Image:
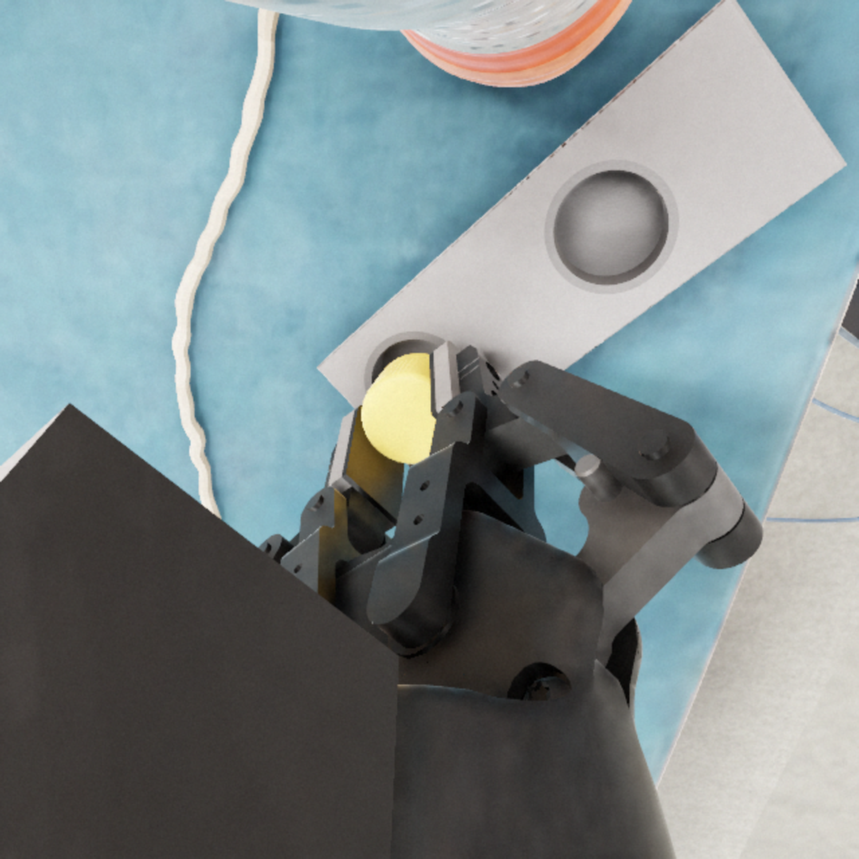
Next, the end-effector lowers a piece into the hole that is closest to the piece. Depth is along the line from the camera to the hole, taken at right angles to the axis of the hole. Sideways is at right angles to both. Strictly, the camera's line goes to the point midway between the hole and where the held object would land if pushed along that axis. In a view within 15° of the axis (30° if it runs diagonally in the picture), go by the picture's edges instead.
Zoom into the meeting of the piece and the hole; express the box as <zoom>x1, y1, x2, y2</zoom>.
<zoom>320, 300, 540, 520</zoom>
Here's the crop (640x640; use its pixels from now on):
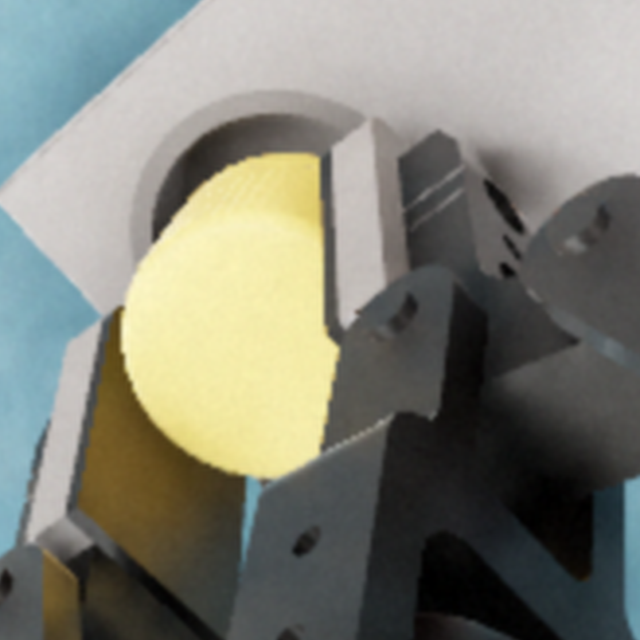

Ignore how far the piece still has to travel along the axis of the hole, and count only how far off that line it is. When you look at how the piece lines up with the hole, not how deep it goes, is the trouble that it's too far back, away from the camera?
Yes

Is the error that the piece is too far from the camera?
Yes

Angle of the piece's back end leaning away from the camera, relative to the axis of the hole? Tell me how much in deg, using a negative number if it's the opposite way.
-4.3

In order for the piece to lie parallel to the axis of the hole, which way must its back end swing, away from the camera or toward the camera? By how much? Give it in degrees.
away, 4.3°
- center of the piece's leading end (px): [295, 285]
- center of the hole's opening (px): [285, 247]
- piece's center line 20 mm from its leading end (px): [257, 349]
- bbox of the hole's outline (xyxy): [151, 113, 422, 372]
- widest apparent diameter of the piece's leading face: 270 px
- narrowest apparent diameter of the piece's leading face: 251 px
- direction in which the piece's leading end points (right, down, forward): [0.17, -0.36, 0.92]
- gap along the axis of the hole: 3.0 mm
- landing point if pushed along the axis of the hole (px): [300, 275]
